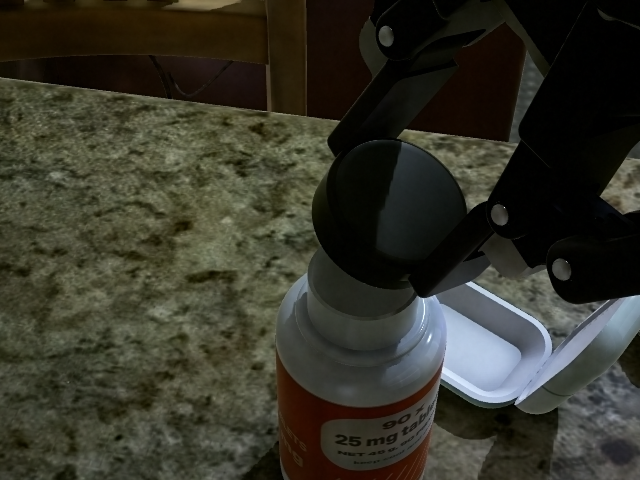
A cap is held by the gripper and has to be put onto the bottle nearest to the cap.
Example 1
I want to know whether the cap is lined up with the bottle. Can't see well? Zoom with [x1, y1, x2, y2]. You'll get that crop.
[280, 160, 500, 380]
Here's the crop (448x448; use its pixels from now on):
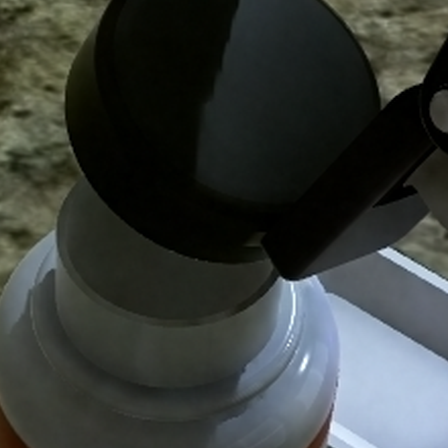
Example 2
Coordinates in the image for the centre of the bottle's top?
[171, 233]
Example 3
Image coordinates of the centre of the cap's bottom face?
[203, 131]
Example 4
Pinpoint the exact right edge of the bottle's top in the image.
[289, 242]
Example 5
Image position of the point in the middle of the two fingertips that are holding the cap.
[236, 105]
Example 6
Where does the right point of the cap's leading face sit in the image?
[339, 168]
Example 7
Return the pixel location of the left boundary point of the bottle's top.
[54, 224]
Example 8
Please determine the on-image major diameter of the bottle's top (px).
234 px
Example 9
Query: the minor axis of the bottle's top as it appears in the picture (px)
179 px
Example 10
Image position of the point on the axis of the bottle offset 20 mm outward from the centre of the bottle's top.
[178, 135]
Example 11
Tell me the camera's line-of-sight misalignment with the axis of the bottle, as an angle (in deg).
39°
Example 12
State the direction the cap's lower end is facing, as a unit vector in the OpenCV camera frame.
[-0.33, 0.47, 0.82]
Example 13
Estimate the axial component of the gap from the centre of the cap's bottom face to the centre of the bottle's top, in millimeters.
11.9 mm
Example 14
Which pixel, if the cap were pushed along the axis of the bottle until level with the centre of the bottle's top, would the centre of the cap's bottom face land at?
[199, 189]
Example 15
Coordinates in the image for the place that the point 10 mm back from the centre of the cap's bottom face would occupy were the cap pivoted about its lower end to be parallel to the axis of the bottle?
[207, 80]
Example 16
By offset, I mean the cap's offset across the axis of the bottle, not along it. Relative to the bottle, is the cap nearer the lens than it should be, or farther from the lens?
Farther
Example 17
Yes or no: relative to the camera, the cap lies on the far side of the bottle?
Yes
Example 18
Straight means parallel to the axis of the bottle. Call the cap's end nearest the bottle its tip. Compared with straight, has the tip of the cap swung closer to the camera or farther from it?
farther
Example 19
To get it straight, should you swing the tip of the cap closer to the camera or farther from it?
closer
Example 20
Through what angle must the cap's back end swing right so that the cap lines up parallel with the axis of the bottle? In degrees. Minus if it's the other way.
-20
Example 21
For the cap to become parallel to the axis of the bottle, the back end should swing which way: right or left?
Left
